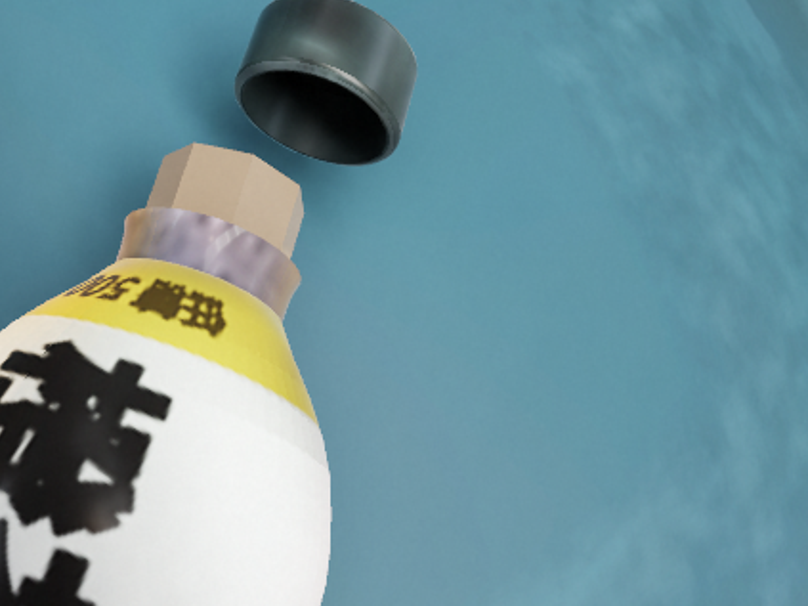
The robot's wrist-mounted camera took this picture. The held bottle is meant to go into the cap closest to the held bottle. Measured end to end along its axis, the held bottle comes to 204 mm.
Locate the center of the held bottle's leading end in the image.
(235, 184)
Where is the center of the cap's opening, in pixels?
(314, 119)
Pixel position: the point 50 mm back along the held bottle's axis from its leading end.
(133, 473)
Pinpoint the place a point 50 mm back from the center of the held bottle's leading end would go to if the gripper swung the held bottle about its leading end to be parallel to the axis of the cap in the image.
(118, 467)
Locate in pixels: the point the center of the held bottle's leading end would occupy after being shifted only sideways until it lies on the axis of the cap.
(284, 204)
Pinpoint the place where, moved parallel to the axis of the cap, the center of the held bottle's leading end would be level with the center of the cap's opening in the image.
(266, 100)
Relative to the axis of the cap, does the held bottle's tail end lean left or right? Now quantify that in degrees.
Right, 3°
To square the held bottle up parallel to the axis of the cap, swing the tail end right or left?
Left
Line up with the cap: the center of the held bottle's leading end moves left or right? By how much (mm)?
Right, 9 mm
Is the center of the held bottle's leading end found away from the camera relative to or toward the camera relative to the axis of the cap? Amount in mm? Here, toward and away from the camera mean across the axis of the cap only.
0 mm
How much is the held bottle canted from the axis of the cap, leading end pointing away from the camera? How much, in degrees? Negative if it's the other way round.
0
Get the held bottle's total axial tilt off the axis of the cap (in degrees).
3°
